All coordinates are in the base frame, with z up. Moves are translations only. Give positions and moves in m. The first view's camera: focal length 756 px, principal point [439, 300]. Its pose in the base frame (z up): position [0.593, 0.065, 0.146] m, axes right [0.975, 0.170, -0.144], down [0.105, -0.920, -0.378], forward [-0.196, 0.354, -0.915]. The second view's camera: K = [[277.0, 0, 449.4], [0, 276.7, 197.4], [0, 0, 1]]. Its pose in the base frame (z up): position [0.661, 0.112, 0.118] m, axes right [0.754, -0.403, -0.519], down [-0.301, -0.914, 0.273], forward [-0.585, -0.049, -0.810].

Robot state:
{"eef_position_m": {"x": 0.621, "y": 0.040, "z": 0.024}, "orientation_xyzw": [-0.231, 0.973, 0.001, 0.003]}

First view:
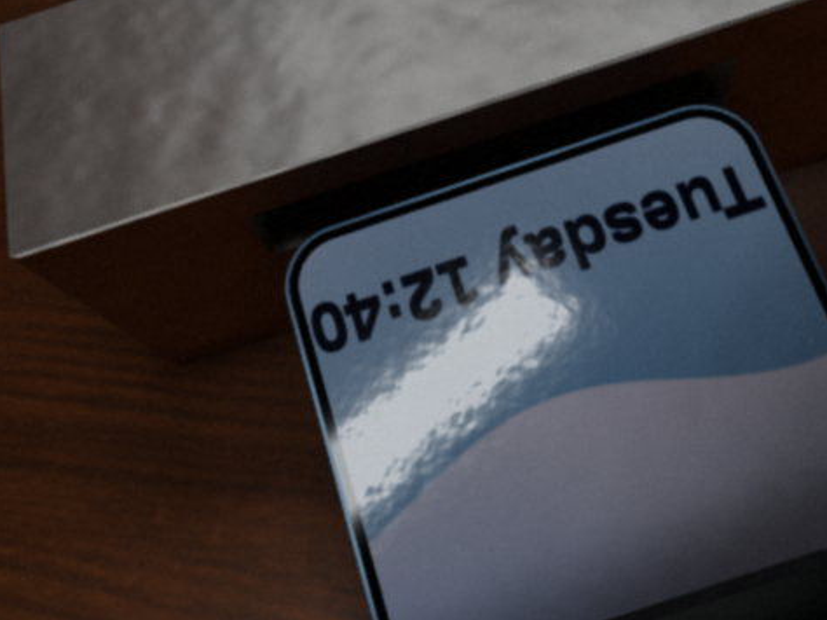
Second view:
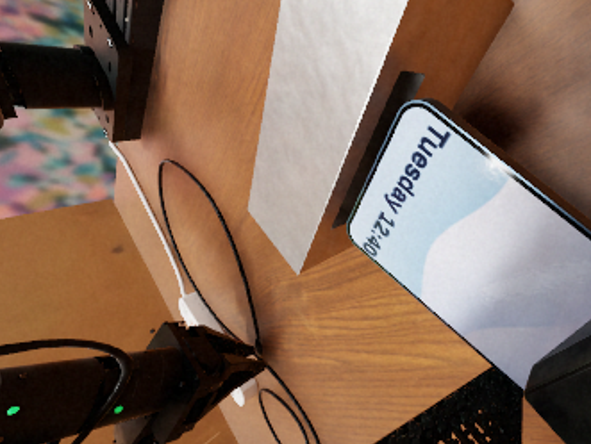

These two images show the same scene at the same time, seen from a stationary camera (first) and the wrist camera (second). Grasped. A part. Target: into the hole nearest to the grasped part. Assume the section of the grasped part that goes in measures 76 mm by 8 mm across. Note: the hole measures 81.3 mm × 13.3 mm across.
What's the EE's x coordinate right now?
0.621
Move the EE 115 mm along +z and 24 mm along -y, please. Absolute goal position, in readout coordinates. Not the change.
{"x": 0.621, "y": 0.016, "z": 0.139}
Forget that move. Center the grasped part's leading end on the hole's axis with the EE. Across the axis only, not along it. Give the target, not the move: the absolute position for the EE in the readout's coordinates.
{"x": 0.621, "y": 0.040, "z": 0.022}
